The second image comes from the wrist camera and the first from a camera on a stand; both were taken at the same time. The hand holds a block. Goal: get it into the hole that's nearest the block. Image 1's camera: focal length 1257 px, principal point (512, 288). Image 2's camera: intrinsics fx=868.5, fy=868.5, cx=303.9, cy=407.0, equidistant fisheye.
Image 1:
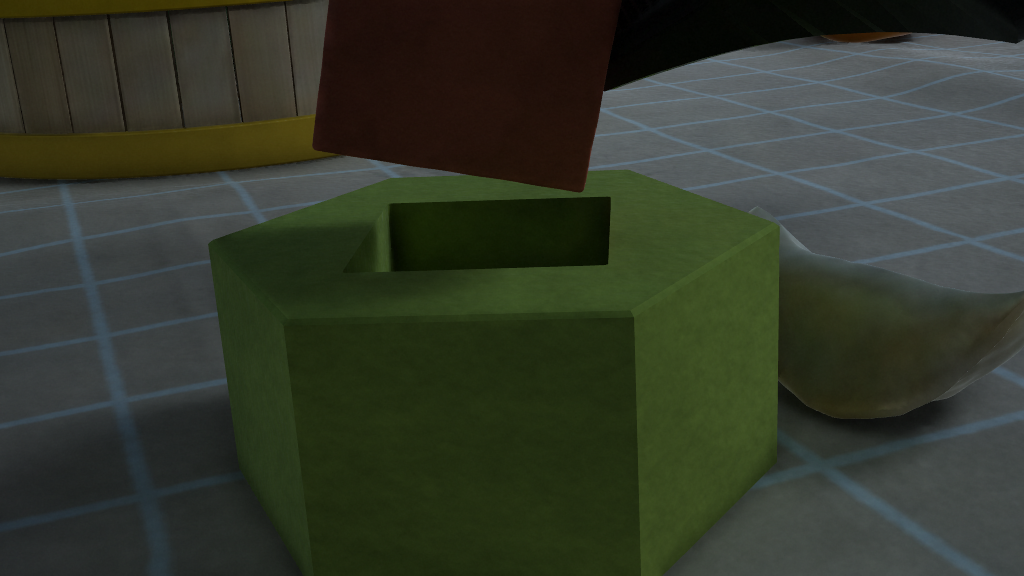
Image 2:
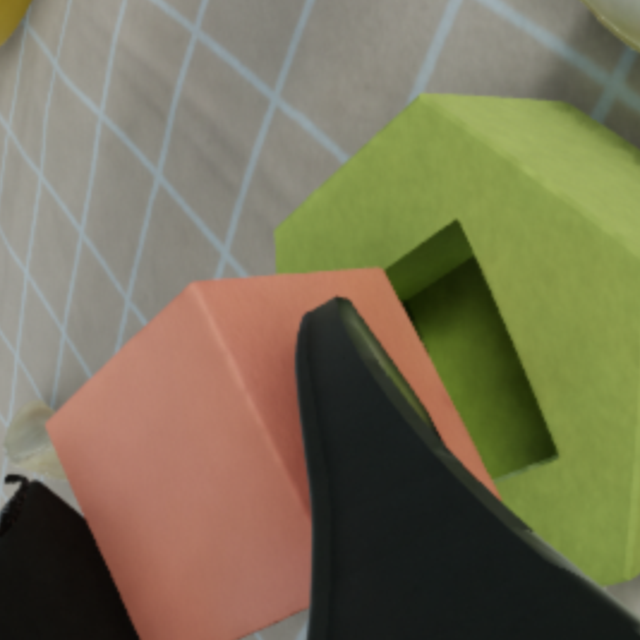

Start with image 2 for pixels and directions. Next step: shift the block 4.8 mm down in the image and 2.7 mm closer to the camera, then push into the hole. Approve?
No. That move goes the wrong way. Swing the block's rear end 13 degrees farther from the camera, pivoting on its leading end. Turn it 5 degrees clockwise, as seen from its rear end. Move the block 4.8 mm up in the image and 2.7 mm closer to the camera. Then push it straight in.
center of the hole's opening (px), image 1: (487, 231)
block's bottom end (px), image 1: (453, 139)
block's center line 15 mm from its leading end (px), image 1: (470, 32)
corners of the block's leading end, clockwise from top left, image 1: (344, 92), (570, 129), (583, 196), (310, 152)
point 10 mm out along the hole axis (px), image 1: (482, 163)
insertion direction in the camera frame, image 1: [0.06, 0.95, 0.32]
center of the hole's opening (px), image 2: (427, 379)
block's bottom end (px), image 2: (352, 437)
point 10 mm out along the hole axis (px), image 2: (378, 393)
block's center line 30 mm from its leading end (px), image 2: (198, 487)
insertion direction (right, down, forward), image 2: [0.77, -0.22, 0.59]
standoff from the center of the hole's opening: 14.5 mm
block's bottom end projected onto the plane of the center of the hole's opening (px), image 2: (424, 414)
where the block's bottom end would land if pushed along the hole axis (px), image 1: (460, 240)

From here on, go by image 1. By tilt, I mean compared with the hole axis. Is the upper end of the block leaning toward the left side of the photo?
No

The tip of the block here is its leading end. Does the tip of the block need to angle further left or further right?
Further right
